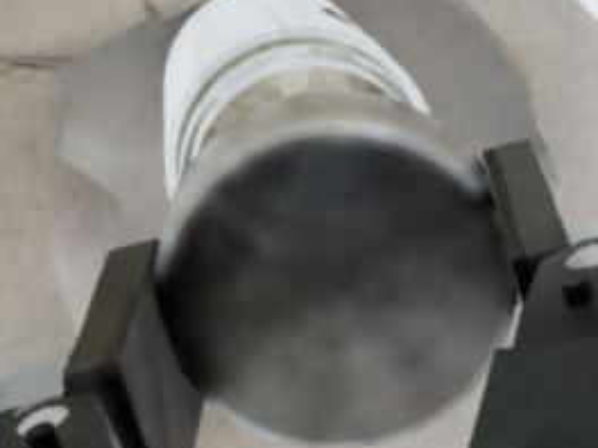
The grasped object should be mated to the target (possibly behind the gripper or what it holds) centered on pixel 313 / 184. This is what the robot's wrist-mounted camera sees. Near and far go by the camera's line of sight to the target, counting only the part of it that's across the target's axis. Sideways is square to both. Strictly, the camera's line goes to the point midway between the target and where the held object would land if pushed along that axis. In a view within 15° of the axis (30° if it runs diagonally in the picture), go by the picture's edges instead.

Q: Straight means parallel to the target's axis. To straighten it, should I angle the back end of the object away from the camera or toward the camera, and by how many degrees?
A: Toward the camera, 4 degrees

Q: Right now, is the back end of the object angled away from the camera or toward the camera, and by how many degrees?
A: Away from the camera, 4 degrees

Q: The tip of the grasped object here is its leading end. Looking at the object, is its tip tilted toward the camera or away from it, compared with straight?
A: toward

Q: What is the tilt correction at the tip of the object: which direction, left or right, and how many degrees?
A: Left, 9°

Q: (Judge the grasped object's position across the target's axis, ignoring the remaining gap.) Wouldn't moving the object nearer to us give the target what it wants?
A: Yes
